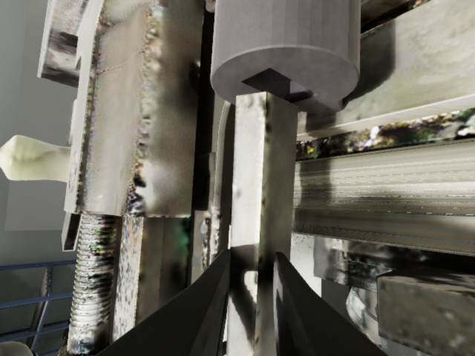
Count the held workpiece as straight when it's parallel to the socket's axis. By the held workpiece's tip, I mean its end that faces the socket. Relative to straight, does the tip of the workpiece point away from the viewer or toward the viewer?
toward
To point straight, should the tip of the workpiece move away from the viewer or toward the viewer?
away
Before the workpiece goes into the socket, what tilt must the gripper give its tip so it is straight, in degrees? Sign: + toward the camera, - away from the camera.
-9°
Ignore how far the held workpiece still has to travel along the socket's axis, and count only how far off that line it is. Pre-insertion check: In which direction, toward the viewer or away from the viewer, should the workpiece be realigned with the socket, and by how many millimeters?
Toward the viewer, 2.1 mm
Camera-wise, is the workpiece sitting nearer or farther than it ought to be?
farther
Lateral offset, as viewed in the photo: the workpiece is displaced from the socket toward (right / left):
Left
